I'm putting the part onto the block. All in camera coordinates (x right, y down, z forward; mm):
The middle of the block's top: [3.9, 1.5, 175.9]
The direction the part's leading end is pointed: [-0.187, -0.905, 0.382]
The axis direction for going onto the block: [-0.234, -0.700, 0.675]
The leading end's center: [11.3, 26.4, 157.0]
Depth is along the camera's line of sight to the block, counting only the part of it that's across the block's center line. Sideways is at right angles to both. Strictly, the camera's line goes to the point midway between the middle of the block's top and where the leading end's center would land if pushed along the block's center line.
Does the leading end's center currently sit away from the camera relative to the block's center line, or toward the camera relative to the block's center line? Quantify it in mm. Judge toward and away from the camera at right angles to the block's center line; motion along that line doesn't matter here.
away, 4 mm
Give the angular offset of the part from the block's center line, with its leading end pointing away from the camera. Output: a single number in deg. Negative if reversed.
-20
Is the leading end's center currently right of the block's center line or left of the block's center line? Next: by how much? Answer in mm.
left, 1 mm
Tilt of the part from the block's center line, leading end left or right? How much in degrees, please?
right, 7 degrees
